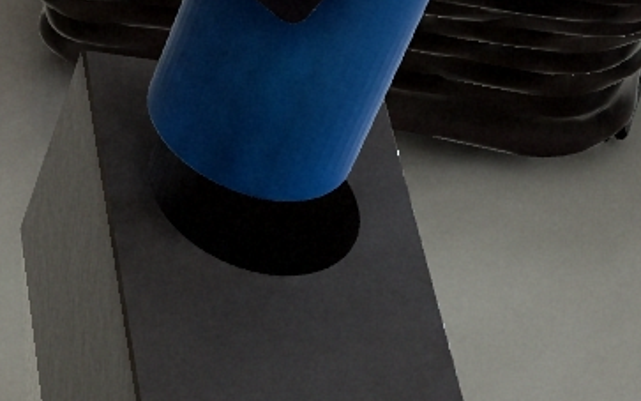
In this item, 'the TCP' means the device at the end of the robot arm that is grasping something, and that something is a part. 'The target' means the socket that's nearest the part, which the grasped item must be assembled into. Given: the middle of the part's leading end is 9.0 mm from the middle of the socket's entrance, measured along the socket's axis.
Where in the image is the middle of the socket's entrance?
(254, 193)

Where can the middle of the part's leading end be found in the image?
(248, 130)

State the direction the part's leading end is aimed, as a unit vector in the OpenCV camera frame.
[-0.32, 0.72, 0.61]

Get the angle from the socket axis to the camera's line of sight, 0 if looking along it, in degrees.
50.4°

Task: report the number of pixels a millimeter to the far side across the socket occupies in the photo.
4.8

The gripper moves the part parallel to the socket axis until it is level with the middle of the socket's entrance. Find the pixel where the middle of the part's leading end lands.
(228, 179)

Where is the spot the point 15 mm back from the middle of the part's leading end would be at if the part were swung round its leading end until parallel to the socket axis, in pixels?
(283, 45)

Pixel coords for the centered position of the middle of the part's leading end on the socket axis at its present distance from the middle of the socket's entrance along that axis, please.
(275, 144)

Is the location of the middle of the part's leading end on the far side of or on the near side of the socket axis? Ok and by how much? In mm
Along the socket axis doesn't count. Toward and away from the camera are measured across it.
far side, 0.5 mm

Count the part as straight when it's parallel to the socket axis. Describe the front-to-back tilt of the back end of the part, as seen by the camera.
Leaning away from the camera

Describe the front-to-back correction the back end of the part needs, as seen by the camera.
Leaning toward the camera

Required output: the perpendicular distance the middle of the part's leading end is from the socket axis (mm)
4.0 mm

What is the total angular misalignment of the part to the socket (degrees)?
4.3°
